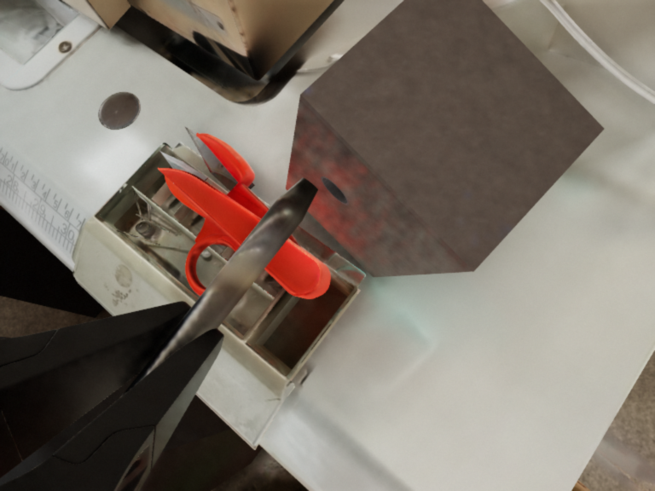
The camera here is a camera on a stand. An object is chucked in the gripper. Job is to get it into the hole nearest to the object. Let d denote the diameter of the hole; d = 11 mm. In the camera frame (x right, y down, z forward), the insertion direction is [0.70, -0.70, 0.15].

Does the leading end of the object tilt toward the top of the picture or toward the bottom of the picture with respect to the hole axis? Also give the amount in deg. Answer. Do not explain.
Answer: up, 8°
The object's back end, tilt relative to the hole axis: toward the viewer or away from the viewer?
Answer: away
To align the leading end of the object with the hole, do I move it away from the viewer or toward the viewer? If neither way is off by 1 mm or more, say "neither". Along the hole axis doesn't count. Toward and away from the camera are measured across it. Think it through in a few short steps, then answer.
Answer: Leading end at [310, 183], hole at [334, 190]
Gap along the axis ≈ 5.9 mm
Pushed straight in, it lands at [323, 170]
Its miss has a component of 5.9 px toward the viewer
Scale that way ≈ 0.82 px/mm
Offset = 5.9 / 0.82 = 7.2 mm
Final answer: away
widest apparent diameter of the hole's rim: 34 px
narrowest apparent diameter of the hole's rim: 9 px
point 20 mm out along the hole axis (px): [290, 233]
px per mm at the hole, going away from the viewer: 0.8
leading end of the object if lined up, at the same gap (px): [322, 203]
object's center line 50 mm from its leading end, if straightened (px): [186, 302]
